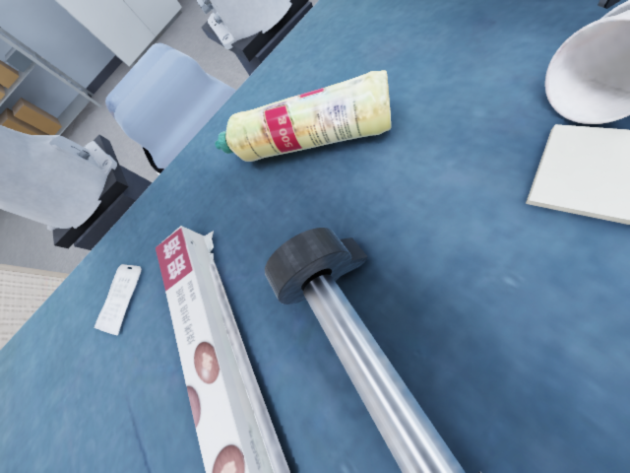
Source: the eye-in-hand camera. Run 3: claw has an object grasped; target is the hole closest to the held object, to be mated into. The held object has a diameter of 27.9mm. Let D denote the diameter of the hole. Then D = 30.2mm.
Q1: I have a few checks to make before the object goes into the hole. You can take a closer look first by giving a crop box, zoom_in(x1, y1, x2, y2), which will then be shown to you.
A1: zoom_in(230, 230, 410, 410)
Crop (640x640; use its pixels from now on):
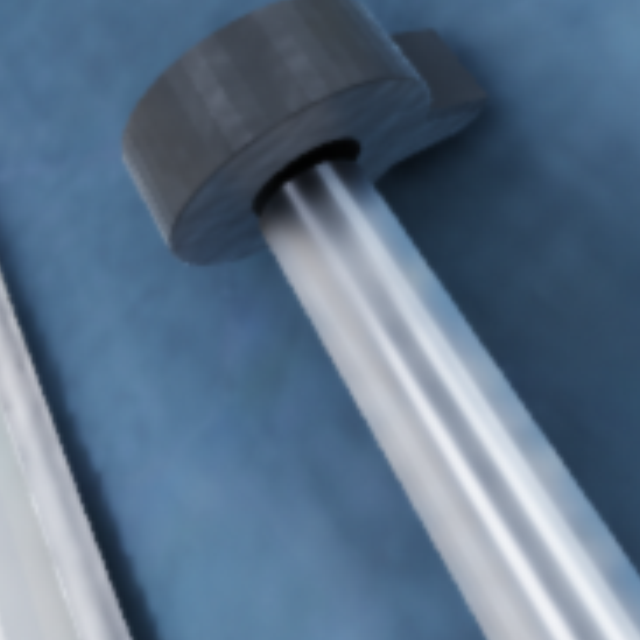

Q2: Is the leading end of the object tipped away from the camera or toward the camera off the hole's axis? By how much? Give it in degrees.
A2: 8° away

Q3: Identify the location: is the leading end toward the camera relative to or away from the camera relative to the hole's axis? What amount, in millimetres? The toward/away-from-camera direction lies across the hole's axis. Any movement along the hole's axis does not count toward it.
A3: Hard to tell from this view: somewhere between 1.0 mm toward and 9.0 mm away. A closer look or another angle would help.
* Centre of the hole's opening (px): x=307, y=178
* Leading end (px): x=311, y=198
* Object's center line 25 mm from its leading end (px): x=365, y=286
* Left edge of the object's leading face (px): x=261, y=230
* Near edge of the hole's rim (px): x=295, y=158
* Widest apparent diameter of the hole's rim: 127 px
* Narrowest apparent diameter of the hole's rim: 43 px
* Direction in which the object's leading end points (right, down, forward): [-0.47, -0.65, 0.60]
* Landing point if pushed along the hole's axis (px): x=303, y=185
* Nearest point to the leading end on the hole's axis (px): x=315, y=191
